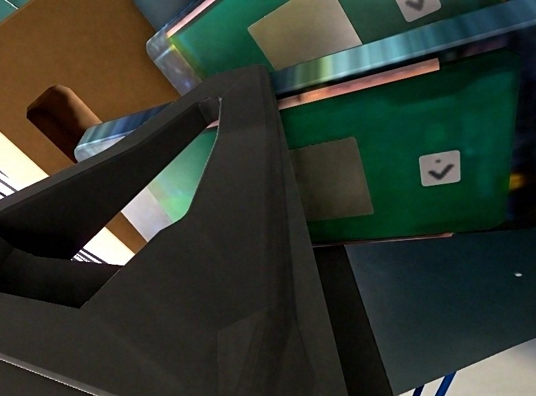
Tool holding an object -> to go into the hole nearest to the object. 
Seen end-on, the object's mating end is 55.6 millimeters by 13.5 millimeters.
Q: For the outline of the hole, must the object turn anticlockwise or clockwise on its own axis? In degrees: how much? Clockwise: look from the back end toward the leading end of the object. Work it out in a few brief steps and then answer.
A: Across its leading end, its midline runs from (77, 142) to (162, 244)
Matched to the hole, that would run from (80, 137) to (160, 248)
So it's rolled about 5° anticlockwise
Answer: 5 deg clockwise

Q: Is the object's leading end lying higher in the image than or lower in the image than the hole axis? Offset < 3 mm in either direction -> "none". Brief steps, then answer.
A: Leading end at (124, 199), hole at (107, 160)
Gap along the axis ≈ 9.4 mm
Pushed straight in, it lands at (113, 201)
Its miss has a component of 41.0 px toward the bottom of the picture
Scale that way ≈ 2.83 px/mm
Offset = 41.0 / 2.83 = 14.5 mm
Answer: Lower

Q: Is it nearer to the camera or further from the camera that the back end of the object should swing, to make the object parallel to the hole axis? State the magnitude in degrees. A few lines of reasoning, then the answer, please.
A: If it were straight, the object would be seen about 26° from end-on
It's seen about 53° from end-on
Its back end leans 53 - 26 = 27° further from the camera, so its leading end points nearer to the camera
Answer: 27 deg nearer
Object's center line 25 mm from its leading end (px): (190, 188)
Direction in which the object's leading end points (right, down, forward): [-0.87, 0.14, 0.47]
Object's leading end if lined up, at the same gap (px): (118, 156)
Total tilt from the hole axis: 27 deg
